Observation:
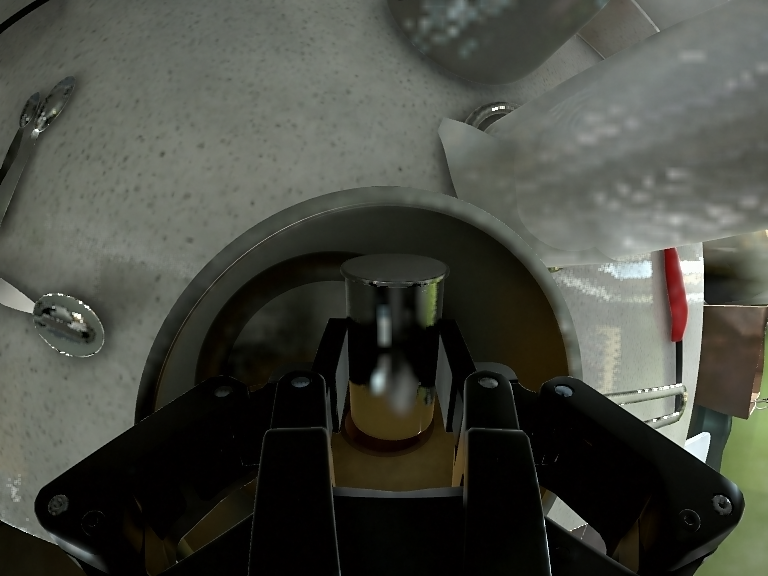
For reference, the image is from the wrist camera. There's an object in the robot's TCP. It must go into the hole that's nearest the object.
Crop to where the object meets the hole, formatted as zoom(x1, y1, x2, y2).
zoom(270, 240, 540, 510)
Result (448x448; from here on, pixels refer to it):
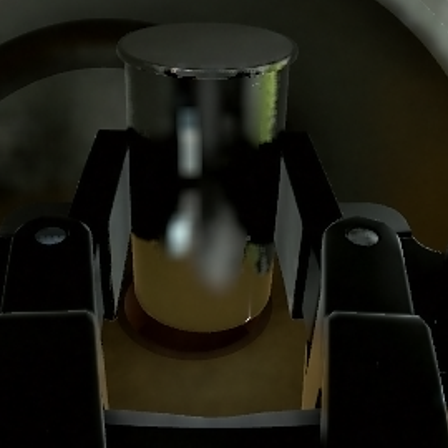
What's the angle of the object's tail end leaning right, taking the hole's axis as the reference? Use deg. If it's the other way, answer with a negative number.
0
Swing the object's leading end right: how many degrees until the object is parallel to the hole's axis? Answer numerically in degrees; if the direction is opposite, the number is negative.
0
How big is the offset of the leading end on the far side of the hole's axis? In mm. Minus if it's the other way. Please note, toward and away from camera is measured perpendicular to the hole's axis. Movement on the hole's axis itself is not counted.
1
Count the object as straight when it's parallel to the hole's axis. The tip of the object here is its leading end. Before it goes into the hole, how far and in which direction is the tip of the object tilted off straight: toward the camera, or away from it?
4° toward the camera
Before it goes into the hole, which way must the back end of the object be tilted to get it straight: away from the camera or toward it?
The back end must be tilted 4° toward the camera.
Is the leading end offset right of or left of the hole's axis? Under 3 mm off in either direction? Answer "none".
none
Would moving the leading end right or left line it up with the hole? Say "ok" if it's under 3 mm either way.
ok
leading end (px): [202, 289]
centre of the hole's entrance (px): [193, 300]
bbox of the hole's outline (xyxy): [124, 257, 262, 352]
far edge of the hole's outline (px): [194, 257]
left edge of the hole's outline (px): [124, 299]
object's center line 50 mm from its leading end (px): [206, 91]
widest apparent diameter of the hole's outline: 138 px
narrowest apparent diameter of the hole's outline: 95 px
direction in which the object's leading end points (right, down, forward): [-0.01, 0.95, 0.32]
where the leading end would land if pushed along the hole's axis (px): [202, 299]
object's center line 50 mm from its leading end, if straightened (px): [205, 98]
